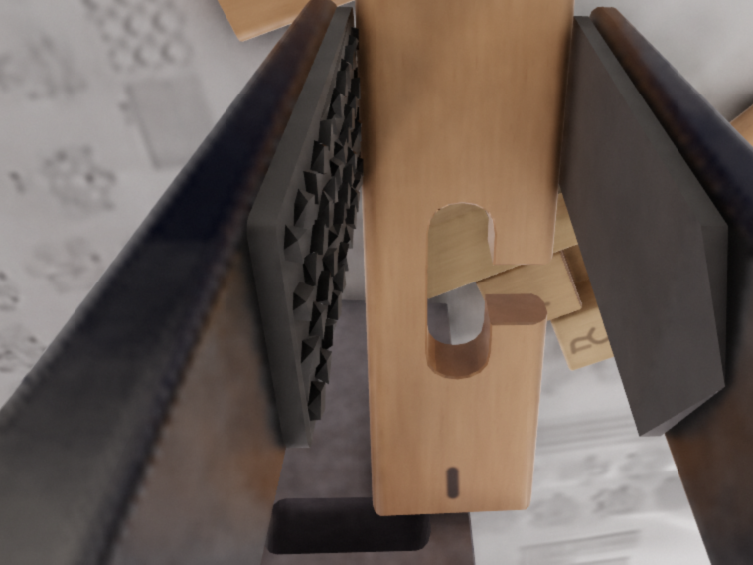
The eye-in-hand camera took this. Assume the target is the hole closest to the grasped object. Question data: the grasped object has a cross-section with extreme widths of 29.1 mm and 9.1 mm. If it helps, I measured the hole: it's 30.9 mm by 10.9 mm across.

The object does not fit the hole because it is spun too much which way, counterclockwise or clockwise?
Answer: clockwise
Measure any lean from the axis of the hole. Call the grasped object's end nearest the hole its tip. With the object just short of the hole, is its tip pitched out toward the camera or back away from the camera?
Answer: Out toward the camera
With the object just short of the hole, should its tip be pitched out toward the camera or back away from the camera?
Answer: Back away from the camera
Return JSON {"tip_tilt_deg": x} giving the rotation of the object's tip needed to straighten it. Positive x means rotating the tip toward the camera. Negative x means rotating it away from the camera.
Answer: {"tip_tilt_deg": -7}
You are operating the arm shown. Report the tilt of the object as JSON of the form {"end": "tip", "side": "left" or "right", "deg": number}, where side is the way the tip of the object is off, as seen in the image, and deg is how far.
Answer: {"end": "tip", "side": "right", "deg": 6}
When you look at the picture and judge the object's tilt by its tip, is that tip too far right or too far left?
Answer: The tip is too far right.
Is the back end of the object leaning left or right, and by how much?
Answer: Left, 6°
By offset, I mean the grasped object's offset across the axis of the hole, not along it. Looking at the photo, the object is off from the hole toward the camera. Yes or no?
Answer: No
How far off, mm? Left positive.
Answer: -18.4 mm
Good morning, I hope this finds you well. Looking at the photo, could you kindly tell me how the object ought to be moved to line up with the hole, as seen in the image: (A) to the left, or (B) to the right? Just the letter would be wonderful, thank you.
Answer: A
